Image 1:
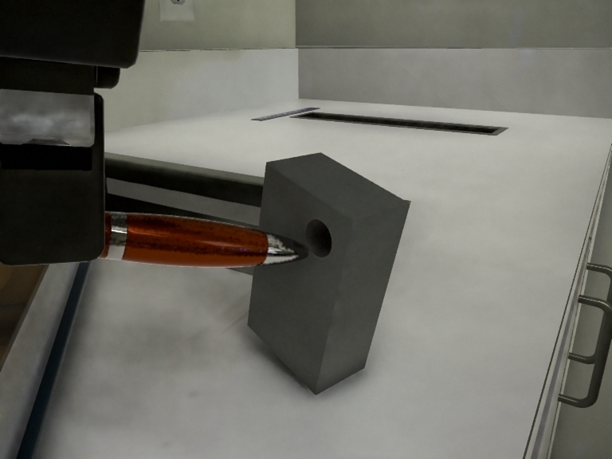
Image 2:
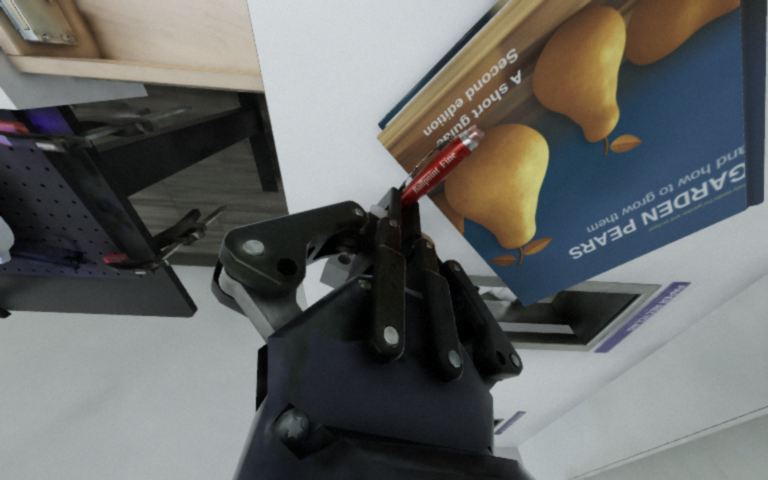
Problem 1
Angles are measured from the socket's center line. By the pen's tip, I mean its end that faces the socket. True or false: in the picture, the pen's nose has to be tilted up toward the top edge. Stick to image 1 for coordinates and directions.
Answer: True
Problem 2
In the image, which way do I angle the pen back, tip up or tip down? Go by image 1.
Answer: Tip up
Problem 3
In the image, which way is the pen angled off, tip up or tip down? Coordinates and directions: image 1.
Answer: Tip down
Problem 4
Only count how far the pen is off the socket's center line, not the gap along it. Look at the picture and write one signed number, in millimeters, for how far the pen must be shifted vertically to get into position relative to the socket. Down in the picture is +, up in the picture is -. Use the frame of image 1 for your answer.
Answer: -2.8 mm
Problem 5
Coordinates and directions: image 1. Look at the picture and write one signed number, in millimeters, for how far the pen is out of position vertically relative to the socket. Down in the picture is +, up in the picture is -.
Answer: +2.8 mm
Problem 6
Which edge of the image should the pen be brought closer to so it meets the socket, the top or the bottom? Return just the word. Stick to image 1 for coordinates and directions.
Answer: top
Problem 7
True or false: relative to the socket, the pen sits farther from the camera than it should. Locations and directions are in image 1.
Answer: True
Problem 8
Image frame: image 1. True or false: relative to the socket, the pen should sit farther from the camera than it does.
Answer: False
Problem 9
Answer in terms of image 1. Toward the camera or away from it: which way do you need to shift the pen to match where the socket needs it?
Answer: Toward
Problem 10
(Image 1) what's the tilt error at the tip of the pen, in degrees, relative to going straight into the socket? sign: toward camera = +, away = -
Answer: +5.3°
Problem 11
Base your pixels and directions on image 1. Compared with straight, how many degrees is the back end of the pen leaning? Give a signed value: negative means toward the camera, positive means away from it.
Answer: +5.3°
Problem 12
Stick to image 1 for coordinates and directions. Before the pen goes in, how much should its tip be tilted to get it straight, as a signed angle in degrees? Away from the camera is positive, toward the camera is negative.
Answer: +5.3°
